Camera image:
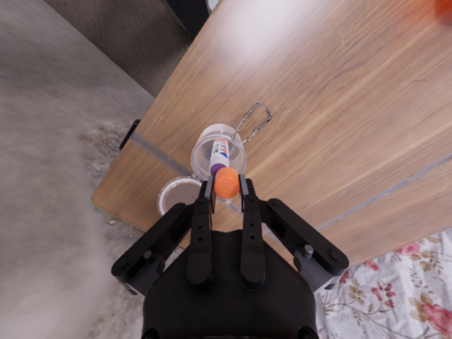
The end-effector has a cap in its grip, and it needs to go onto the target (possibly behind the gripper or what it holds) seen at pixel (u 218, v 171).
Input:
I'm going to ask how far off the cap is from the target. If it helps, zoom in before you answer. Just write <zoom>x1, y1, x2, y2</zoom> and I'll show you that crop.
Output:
<zoom>200, 120, 300, 220</zoom>
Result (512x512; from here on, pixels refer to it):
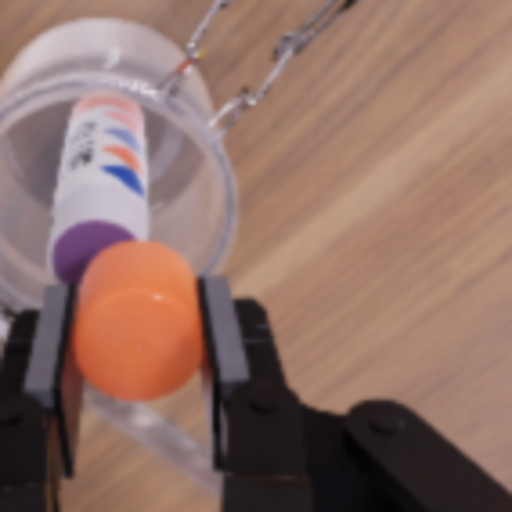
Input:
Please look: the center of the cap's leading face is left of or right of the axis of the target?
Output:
right
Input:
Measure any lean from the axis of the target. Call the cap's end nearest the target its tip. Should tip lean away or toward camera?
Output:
toward
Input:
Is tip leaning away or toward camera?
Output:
away
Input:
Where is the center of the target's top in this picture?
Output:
[97, 261]
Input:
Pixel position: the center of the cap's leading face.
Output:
[138, 293]
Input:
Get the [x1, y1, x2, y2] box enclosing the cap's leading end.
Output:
[80, 240, 196, 344]
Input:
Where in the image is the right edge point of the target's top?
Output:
[148, 263]
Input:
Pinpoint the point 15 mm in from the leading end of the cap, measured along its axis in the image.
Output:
[138, 325]
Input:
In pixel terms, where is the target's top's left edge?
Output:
[46, 260]
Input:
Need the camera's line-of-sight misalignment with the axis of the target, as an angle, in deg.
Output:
30.8
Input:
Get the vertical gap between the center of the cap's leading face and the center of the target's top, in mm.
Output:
13.9
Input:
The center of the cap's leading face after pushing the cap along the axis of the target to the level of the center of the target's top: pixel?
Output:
[138, 263]
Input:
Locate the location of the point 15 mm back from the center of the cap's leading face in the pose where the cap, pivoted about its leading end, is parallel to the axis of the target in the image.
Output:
[139, 331]
